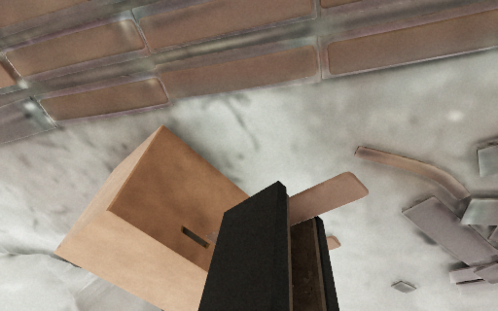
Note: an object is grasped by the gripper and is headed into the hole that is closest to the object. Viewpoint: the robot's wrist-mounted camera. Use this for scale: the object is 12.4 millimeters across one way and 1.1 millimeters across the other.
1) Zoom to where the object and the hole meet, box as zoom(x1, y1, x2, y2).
zoom(160, 200, 260, 300)
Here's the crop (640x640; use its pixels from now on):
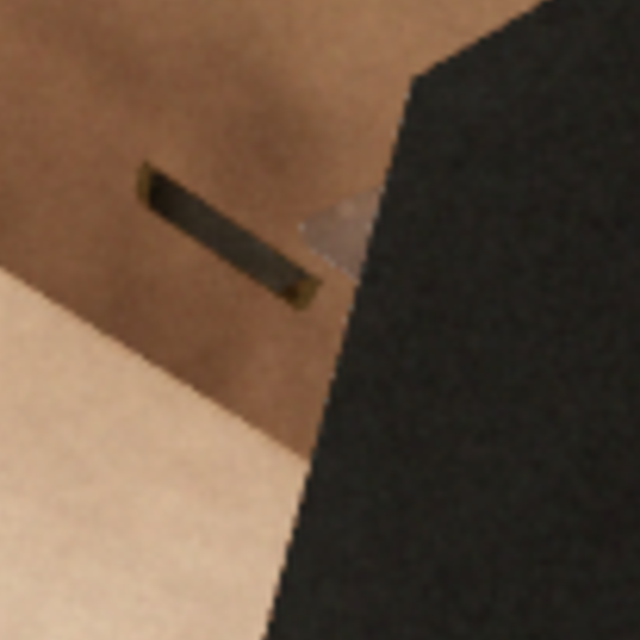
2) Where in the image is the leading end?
[356, 279]
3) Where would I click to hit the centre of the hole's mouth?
[227, 239]
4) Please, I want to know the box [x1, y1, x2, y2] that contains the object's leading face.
[290, 230, 423, 324]
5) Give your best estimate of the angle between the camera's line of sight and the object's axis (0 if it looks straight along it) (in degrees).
44°
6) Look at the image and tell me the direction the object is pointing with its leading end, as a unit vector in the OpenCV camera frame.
[-0.72, 0.44, 0.54]
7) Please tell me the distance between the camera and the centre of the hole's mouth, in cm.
13.0 cm
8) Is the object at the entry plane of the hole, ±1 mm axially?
No
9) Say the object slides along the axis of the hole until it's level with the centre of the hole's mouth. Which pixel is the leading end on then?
[293, 310]
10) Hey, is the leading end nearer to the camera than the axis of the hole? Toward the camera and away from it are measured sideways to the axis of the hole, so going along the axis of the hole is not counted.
No
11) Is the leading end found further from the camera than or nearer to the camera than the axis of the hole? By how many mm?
Further, 3 mm
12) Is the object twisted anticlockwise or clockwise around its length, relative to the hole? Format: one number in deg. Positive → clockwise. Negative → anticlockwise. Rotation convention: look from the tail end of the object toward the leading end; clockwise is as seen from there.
-1
